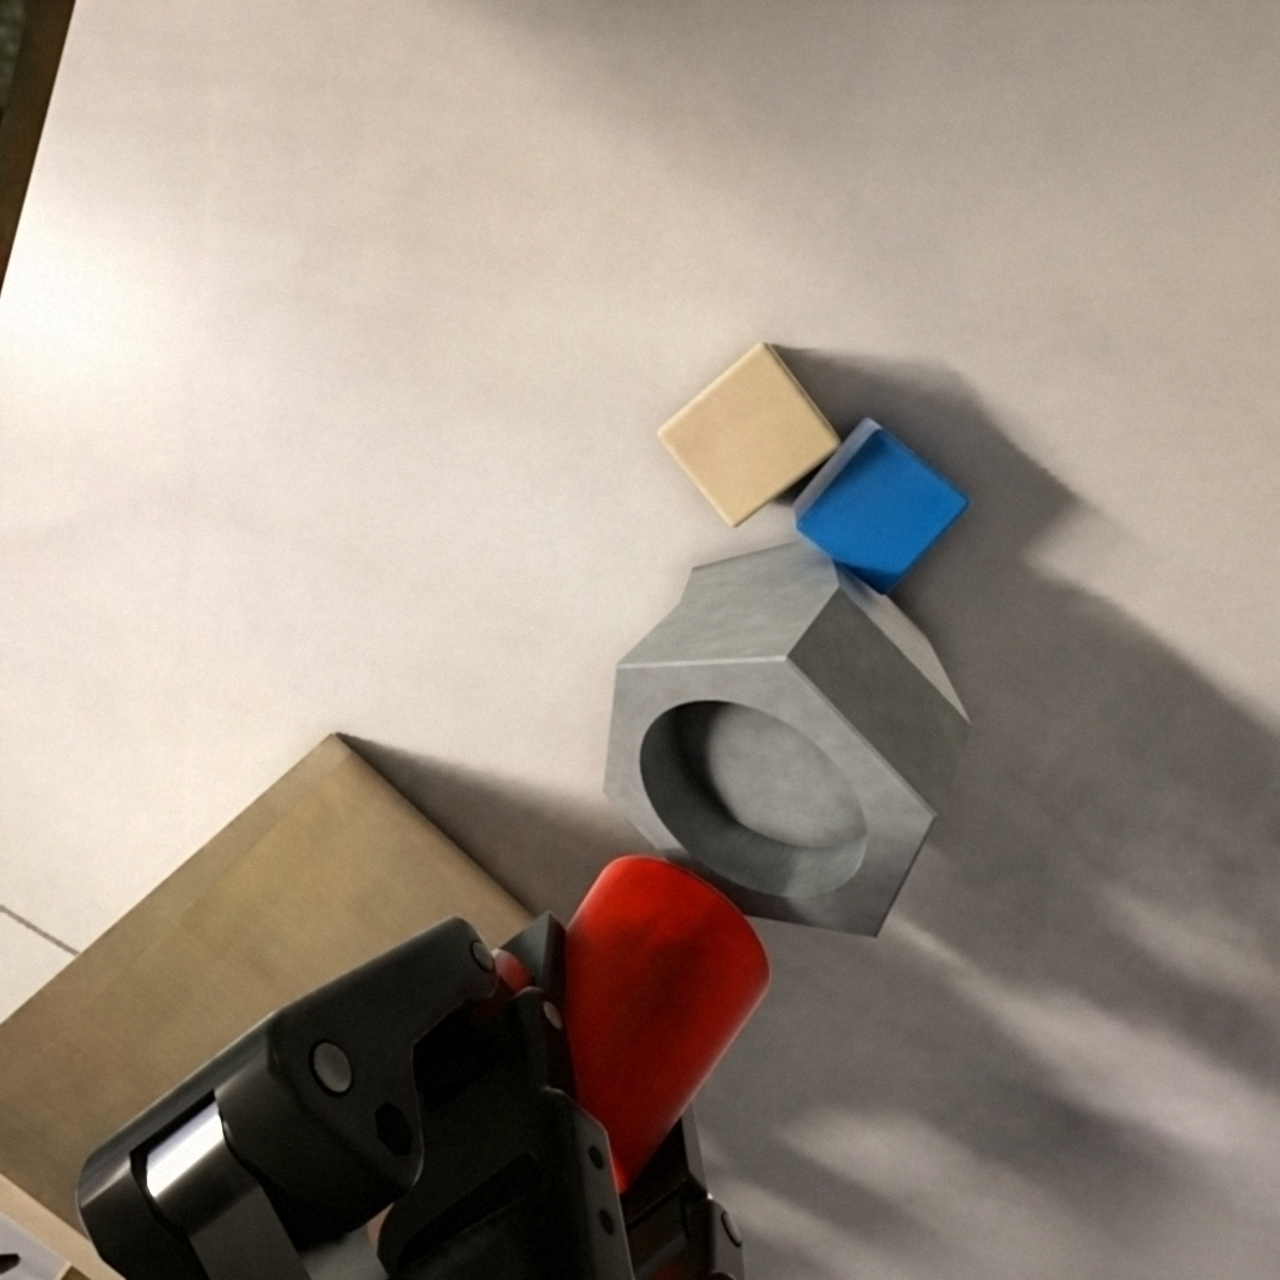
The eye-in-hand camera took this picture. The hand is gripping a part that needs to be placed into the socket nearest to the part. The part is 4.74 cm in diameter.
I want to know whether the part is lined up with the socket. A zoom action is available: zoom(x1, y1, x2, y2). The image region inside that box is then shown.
zoom(320, 610, 970, 1260)
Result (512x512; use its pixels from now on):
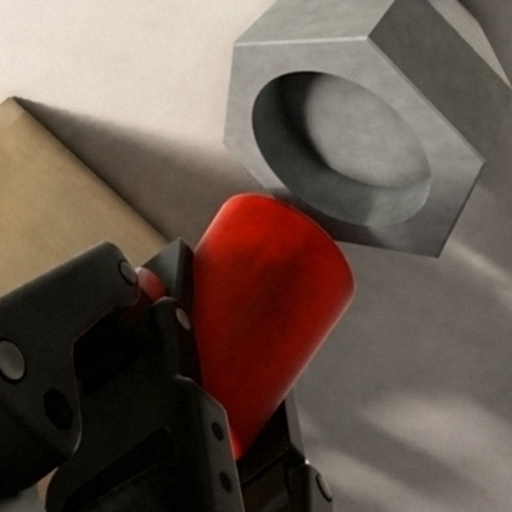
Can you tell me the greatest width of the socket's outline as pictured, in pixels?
199
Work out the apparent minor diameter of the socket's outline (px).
128
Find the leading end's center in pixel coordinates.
(286, 250)
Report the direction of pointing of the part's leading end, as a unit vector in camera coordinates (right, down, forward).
[0.54, -0.51, 0.67]
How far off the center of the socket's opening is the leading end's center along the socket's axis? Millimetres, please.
8.4 mm
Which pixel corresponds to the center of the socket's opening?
(334, 152)
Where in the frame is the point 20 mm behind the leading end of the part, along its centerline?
(251, 302)
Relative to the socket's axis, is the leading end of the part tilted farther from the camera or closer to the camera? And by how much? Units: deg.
3° closer
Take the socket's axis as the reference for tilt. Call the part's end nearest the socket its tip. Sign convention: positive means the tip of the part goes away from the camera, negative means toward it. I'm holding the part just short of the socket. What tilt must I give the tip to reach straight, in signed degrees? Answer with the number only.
3
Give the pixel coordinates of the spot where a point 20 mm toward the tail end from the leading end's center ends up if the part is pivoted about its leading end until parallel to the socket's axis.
(254, 301)
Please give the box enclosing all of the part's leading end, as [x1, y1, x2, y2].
[224, 191, 356, 306]
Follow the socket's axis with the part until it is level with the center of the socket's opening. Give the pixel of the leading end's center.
(299, 230)
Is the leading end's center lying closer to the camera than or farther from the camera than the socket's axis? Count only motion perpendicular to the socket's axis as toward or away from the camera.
farther
